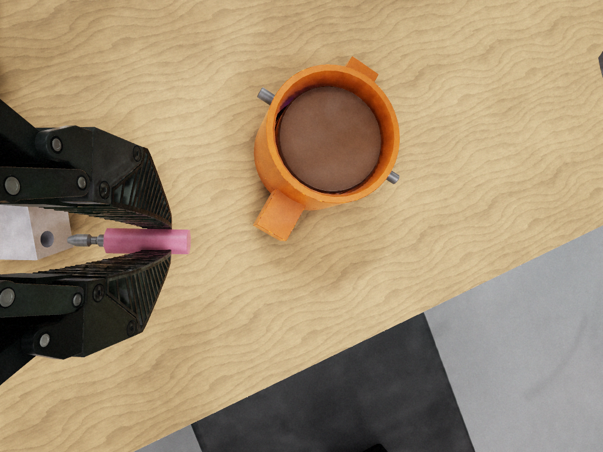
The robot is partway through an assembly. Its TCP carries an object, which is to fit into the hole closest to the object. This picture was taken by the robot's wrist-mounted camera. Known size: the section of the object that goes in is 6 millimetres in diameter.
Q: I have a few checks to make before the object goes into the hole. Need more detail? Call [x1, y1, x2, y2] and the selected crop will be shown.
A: [0, 140, 170, 310]
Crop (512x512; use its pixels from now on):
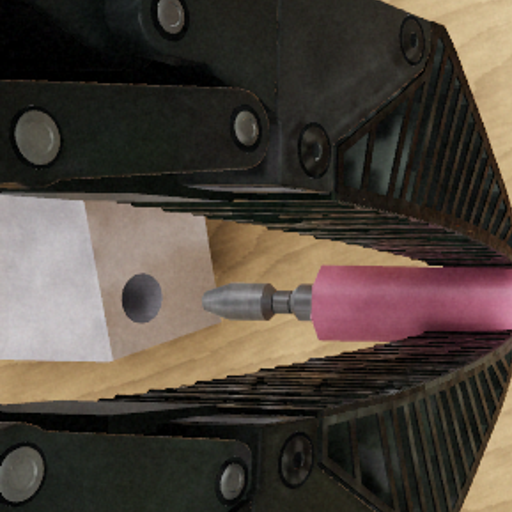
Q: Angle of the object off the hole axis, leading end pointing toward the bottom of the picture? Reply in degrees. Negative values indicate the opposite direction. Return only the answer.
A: -0.3
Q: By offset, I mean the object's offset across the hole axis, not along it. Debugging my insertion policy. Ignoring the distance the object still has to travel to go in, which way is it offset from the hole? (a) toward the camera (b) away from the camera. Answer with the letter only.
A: a
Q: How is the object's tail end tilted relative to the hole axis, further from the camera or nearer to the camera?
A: further
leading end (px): (205, 301)
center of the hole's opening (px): (142, 298)
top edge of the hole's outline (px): (143, 273)
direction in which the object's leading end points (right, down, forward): [-0.99, -0.02, -0.12]
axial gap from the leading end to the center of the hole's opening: 15.2 mm
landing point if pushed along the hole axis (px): (123, 300)
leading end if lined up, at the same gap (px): (223, 299)
